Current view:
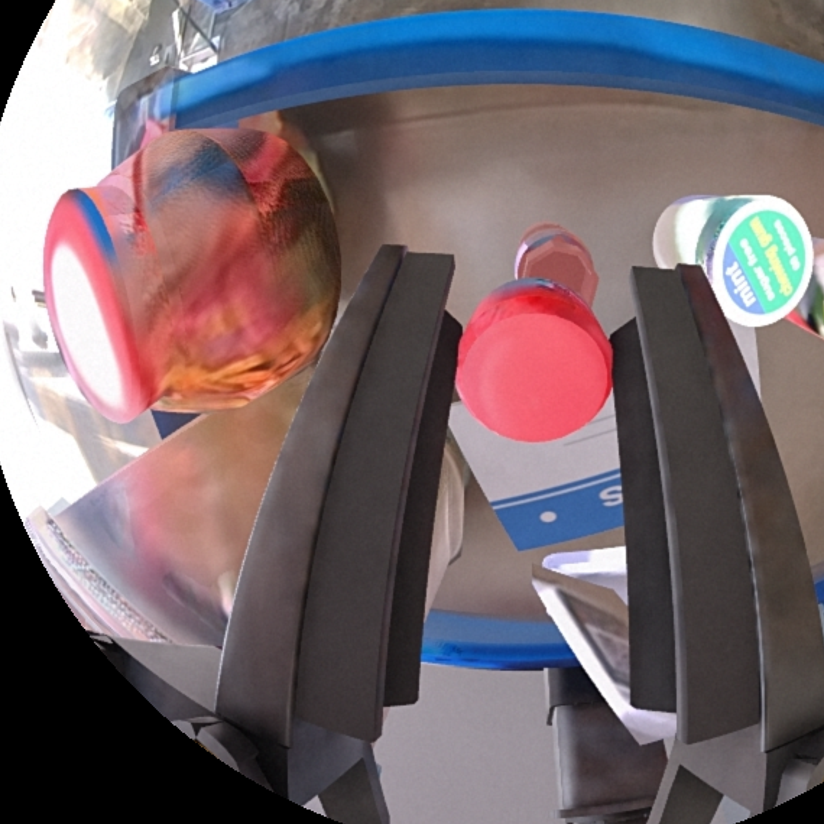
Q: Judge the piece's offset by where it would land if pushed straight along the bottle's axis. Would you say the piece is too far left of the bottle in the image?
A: Yes
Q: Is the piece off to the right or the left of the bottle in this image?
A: The left
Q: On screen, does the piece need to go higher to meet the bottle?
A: Yes
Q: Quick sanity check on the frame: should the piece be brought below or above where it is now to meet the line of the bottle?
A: Above
